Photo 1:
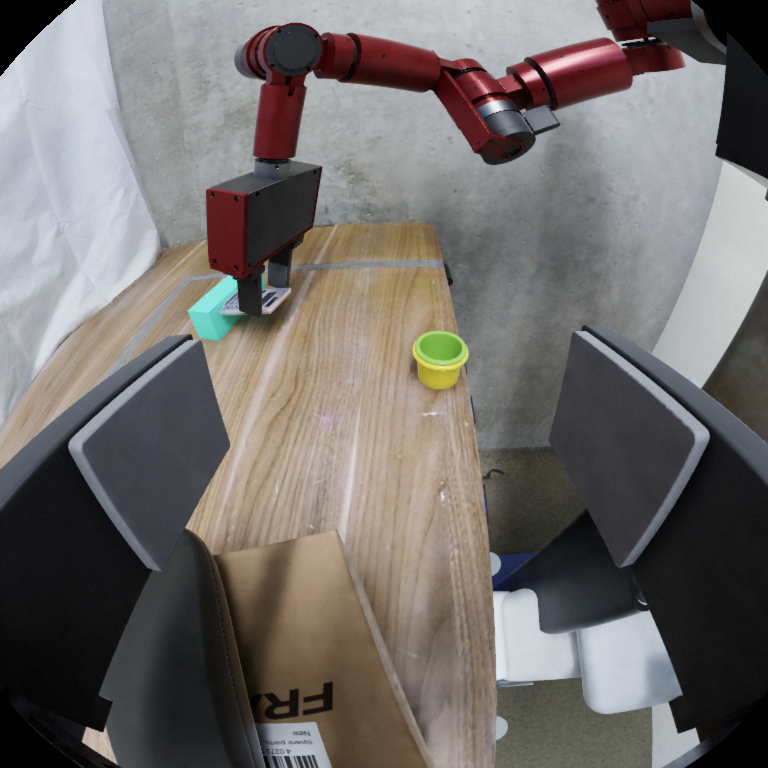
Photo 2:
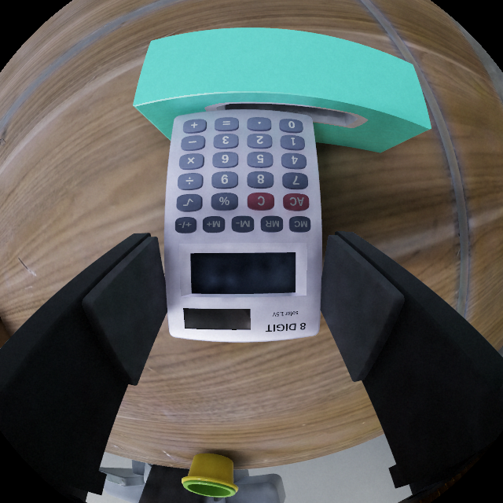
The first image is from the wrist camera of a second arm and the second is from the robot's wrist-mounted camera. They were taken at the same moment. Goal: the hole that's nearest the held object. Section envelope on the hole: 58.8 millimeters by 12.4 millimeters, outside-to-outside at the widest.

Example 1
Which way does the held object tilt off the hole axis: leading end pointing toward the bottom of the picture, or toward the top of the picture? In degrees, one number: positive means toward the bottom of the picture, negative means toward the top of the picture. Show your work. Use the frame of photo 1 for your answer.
Leading end at (230, 303)
50 mm back along its center line: (258, 301)
If it were straight, that would be at (259, 305)
The difference has a component of 4.6 px toward the top of the picture
At about 0.78 px/mm, that's 4.6 / 0.78 = 5.9 mm
Its tail end leans asin(5.9 / 50) = 7° that way, so its leading end points toward the bottom of the picture
Final answer: 7
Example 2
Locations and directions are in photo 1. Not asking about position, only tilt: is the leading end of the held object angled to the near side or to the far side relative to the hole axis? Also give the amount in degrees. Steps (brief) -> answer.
If it were straight, the held object would be seen about 49° from end-on
It's seen about 46° from end-on
Its tail end leans 49 - 46 = 3° to the near side, so its leading end points to the far side
Final answer: 3° to the far side
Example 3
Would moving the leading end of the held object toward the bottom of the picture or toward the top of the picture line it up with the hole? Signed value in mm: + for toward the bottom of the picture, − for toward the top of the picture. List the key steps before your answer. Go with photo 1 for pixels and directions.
Leading end at (230, 303), hole at (238, 296)
Gap along the axis ≈ 1.6 mm
Pushed straight in, it lands at (229, 303)
Its miss has a component of 7.5 px toward the bottom of the picture
Scale that way ≈ 0.73 px/mm
Offset = 7.5 / 0.73 = 10.3 mm
Final answer: -10.3
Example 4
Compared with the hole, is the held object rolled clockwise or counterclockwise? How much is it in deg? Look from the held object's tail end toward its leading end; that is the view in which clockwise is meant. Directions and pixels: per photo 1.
2° clockwise
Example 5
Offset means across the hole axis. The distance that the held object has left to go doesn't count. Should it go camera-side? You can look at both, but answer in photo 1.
No.
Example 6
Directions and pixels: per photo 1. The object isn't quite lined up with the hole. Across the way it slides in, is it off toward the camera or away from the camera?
toward
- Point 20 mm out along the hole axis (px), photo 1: (248, 297)
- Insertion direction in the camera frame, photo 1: [-0.96, -0.19, 0.23]
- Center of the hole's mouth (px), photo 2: (289, 112)
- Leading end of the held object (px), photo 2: (243, 113)
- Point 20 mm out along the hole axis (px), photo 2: (291, 156)
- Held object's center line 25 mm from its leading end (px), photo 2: (242, 167)
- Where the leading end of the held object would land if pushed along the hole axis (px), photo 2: (243, 109)
